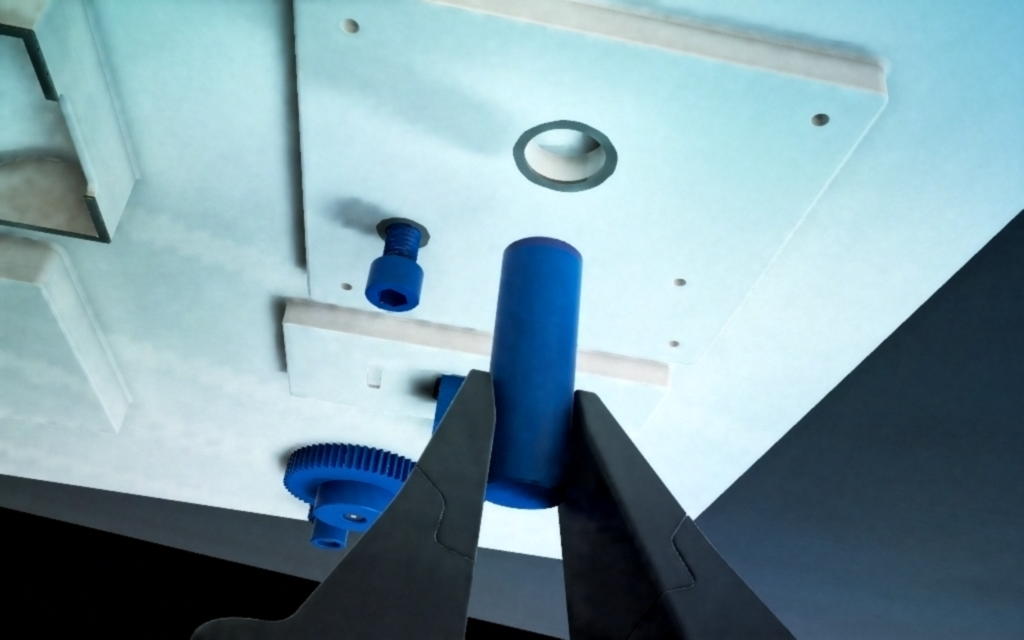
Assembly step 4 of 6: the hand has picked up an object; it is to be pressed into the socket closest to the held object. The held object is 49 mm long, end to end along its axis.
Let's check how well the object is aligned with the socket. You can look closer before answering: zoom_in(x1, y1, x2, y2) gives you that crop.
zoom_in(240, 10, 860, 630)
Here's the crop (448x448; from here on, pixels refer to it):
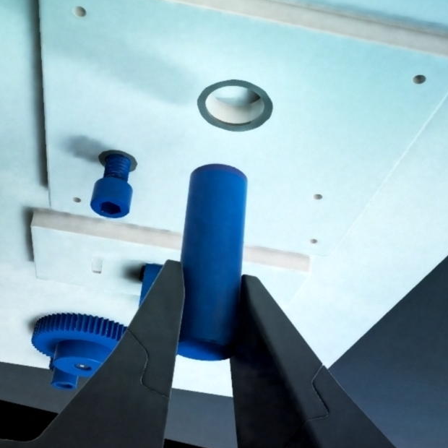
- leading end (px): [219, 178]
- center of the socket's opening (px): [234, 106]
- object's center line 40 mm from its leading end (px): [205, 314]
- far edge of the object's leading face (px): [217, 193]
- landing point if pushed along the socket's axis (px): [225, 113]
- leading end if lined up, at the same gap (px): [228, 172]

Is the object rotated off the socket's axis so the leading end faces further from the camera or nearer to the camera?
nearer

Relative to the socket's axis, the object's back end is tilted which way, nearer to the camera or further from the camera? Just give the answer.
further

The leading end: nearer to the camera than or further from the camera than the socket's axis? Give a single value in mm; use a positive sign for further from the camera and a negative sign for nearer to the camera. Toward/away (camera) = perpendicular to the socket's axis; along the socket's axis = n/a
+3

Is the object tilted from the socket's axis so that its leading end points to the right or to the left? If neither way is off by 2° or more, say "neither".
neither
